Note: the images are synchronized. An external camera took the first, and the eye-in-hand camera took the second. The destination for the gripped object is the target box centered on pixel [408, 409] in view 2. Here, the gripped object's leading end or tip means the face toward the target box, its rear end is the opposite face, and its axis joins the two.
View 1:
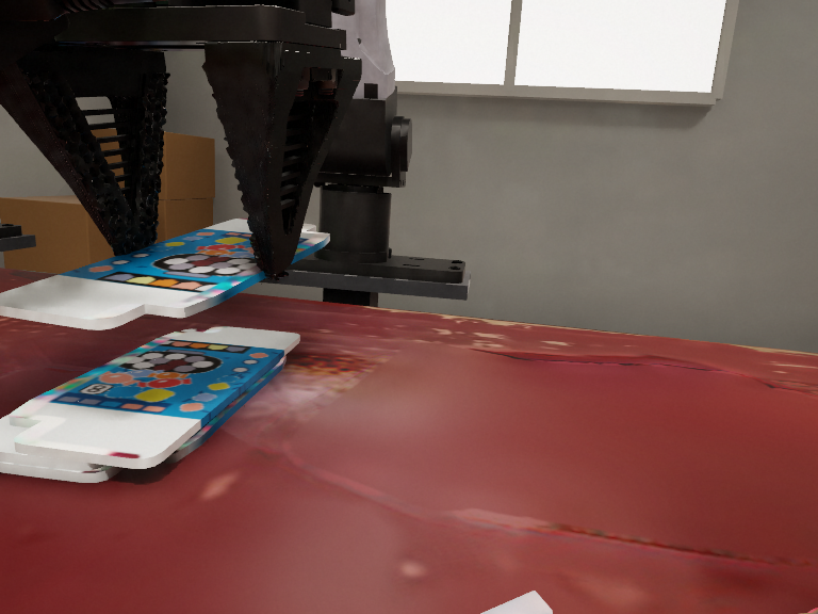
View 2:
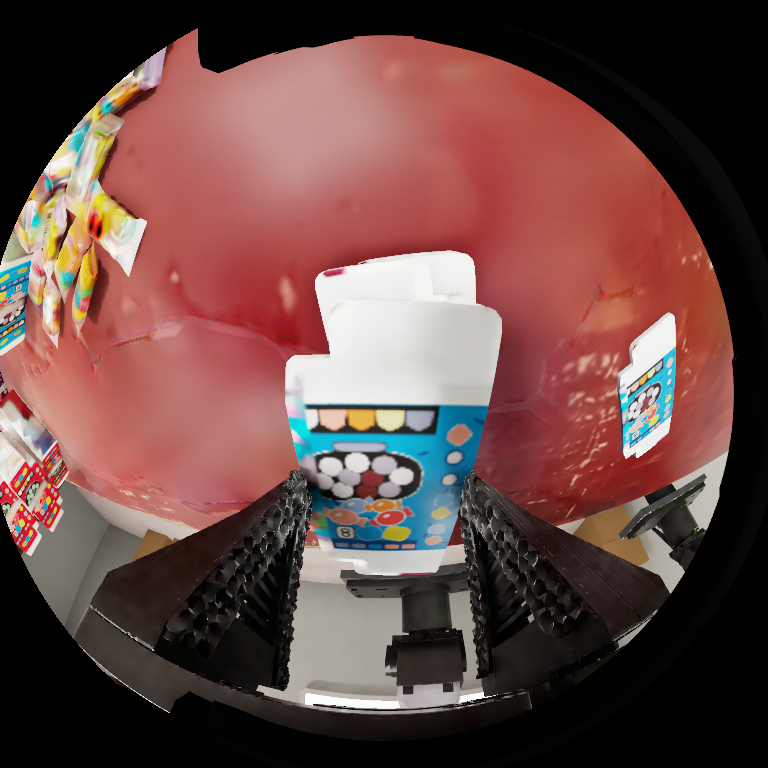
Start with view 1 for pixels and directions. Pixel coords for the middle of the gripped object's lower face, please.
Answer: [208, 263]
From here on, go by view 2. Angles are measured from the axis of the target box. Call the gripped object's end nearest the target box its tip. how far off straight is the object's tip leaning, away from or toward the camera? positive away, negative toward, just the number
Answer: +7°
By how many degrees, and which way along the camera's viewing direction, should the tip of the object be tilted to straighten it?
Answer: 7° toward the camera
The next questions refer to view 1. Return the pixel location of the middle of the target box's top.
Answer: [176, 371]
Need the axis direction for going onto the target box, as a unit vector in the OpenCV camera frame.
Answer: [-0.06, 0.97, 0.22]
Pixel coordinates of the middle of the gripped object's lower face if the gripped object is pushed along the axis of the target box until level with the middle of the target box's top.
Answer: [209, 370]
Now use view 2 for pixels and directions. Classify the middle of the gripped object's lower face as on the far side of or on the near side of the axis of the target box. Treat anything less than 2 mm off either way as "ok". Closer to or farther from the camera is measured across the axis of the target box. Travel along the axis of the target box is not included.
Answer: far side
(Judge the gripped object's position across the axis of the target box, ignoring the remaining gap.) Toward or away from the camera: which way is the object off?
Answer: Away from the camera
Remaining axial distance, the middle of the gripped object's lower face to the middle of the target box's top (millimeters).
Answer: 42.7 mm
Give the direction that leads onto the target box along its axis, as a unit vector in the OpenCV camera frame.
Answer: [0.01, -0.54, 0.84]
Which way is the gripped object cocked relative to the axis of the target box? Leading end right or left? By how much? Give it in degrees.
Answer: 1° left
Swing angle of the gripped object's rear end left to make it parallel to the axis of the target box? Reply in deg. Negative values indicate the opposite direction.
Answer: 1
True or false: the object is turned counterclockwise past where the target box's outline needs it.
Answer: False
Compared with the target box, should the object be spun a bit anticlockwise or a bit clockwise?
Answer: anticlockwise
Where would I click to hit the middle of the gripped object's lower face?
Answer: [384, 491]
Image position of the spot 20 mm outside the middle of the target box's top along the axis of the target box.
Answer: [411, 438]
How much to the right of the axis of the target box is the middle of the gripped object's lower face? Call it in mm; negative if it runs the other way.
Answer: -11.3
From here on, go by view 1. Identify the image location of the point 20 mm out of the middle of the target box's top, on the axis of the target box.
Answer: [175, 321]
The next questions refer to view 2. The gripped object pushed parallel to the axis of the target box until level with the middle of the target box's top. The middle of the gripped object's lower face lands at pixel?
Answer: [385, 418]
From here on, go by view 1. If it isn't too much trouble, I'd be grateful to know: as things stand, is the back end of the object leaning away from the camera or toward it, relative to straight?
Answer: Toward
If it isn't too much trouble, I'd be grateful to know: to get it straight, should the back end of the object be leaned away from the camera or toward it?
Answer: Away
